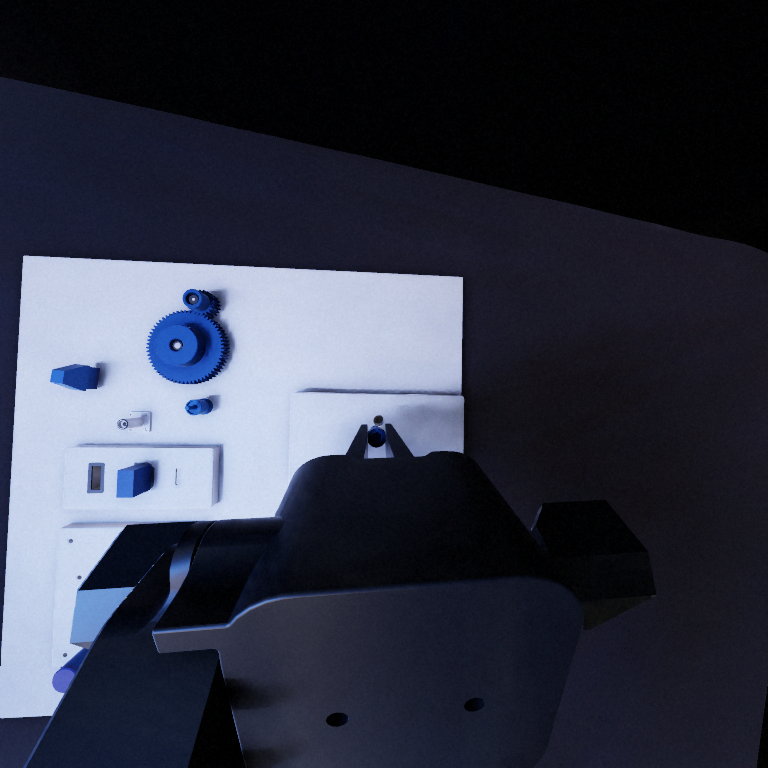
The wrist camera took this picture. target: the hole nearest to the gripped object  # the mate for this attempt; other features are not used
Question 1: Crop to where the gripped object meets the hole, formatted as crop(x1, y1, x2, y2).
crop(310, 380, 410, 480)
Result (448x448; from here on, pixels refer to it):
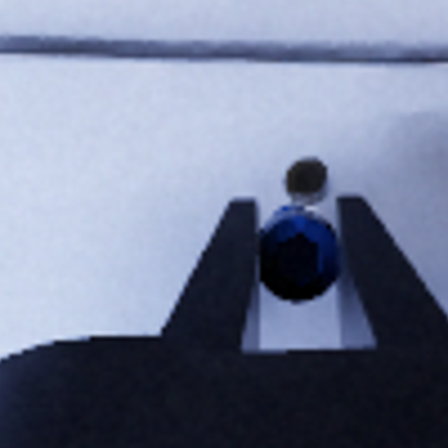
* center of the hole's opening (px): (308, 181)
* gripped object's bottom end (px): (292, 227)
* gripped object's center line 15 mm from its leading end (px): (295, 243)
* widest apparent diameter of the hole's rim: 47 px
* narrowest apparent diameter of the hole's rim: 46 px
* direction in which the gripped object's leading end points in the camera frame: [-0.07, 0.02, 1.00]
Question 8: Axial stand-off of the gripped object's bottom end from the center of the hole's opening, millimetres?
Unclear from nearly end-on: about 19 to 41 mm. A look from the side would settle it.
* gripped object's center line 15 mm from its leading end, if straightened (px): (294, 242)
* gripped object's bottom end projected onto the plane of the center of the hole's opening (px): (288, 205)
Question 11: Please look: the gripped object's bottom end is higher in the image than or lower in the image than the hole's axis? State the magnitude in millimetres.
4.5 mm lower
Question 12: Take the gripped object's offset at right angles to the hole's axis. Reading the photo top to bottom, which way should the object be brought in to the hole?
Toward the top
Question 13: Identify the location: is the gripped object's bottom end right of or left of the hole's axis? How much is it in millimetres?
3.7 mm left
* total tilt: 1 degree
